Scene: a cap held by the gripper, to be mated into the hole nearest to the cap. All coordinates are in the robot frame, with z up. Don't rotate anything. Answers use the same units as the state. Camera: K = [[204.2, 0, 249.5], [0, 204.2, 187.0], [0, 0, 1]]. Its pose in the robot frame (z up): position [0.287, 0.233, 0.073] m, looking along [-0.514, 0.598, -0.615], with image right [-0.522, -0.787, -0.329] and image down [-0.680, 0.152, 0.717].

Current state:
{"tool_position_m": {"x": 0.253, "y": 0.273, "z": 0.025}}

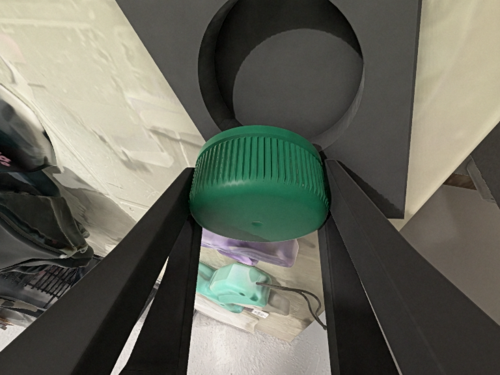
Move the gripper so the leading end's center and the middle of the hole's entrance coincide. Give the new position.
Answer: {"x": 0.273, "y": 0.259, "z": 0.017}

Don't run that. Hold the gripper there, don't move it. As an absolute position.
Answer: {"x": 0.253, "y": 0.273, "z": 0.025}
